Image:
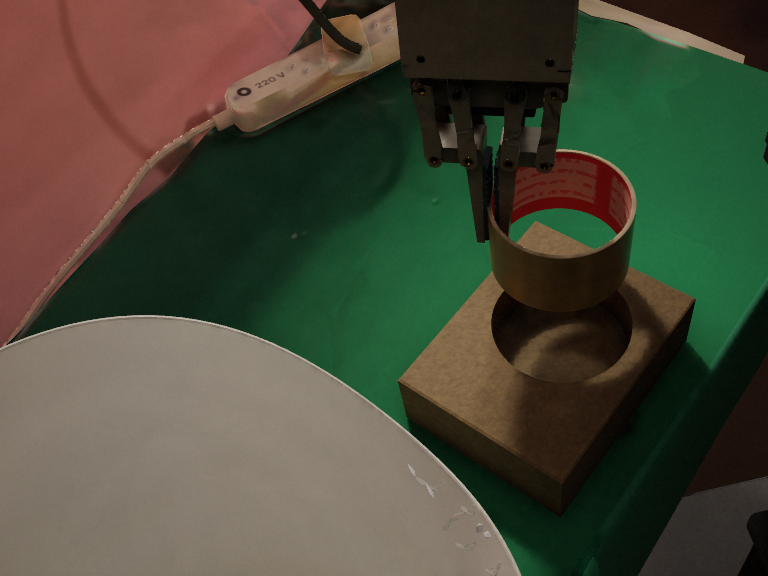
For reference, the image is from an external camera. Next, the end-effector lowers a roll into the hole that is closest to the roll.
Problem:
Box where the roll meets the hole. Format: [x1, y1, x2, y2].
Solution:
[430, 150, 750, 470]
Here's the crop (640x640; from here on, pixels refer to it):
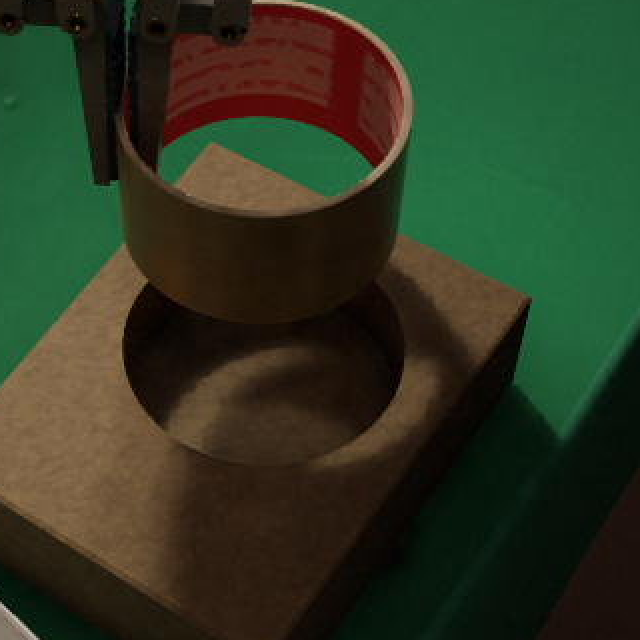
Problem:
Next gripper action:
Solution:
Move the roll 2 mm to the right and 26 mm nearer to the camera. Then guide it straight in.
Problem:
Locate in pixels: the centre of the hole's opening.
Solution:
x=261, y=344
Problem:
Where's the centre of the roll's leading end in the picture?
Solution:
x=258, y=213
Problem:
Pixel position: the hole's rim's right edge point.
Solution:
x=405, y=349
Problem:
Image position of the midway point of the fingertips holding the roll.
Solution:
x=128, y=156
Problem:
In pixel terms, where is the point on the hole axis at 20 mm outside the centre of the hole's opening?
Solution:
x=263, y=307
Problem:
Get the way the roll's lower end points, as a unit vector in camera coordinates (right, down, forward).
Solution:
[0.13, 0.60, 0.79]
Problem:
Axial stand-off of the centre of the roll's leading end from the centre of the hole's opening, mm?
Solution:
31 mm
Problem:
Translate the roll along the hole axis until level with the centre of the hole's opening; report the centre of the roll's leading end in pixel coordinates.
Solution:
x=256, y=276
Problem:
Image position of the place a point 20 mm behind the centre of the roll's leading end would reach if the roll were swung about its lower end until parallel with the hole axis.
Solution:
x=259, y=171
